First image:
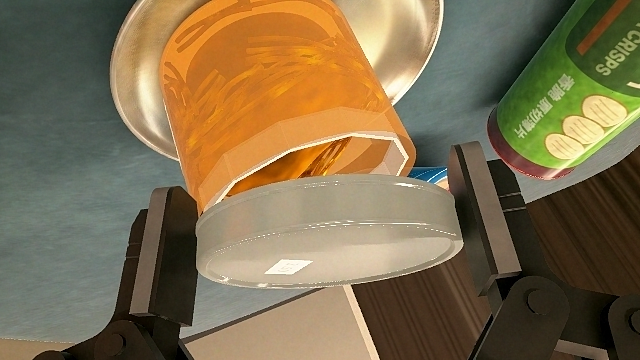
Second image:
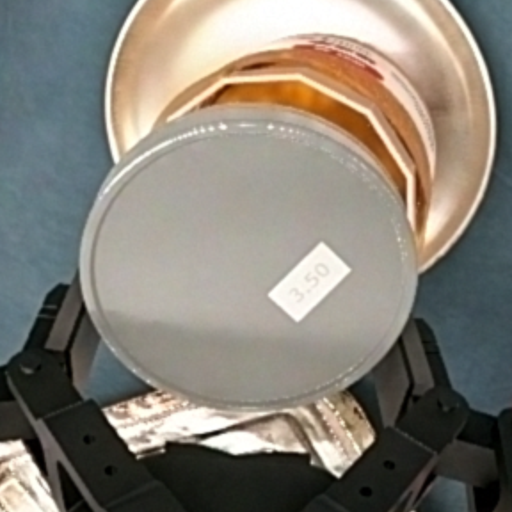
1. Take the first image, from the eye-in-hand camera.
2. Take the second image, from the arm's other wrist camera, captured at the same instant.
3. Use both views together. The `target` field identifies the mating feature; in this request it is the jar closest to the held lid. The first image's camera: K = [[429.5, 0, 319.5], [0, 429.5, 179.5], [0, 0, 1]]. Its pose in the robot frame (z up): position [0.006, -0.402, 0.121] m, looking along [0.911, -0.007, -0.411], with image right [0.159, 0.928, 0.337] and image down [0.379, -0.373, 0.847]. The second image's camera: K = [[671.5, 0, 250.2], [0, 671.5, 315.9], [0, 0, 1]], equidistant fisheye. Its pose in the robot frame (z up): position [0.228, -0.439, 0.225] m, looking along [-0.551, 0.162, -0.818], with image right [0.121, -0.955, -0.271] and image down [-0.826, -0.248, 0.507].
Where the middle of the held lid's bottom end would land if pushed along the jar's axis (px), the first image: [312, 187]
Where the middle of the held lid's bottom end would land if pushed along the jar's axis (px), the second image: [263, 236]
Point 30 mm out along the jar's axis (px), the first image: [340, 274]
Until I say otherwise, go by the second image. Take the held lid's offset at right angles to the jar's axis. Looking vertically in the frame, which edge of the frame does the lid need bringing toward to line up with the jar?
The top edge
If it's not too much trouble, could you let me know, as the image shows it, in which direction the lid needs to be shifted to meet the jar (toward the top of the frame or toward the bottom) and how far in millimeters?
Toward the top of the frame, 7.8 mm
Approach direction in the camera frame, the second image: [0.27, -0.51, 0.82]
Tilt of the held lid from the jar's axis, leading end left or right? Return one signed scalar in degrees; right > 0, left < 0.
-15
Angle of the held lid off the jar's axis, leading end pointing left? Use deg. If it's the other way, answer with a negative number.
15
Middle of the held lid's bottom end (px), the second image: [249, 260]
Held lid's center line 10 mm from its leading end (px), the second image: [248, 280]
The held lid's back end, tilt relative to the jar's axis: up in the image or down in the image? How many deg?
2° down
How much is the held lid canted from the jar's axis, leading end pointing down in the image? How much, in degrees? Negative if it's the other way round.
-2
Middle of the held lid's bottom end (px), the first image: [327, 226]
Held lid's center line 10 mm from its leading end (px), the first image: [329, 255]
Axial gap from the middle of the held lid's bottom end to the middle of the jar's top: 15.2 mm
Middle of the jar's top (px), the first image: [311, 197]
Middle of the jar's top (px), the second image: [274, 212]
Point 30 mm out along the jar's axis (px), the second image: [243, 259]
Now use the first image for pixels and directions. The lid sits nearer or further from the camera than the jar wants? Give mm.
Nearer, 8.2 mm.
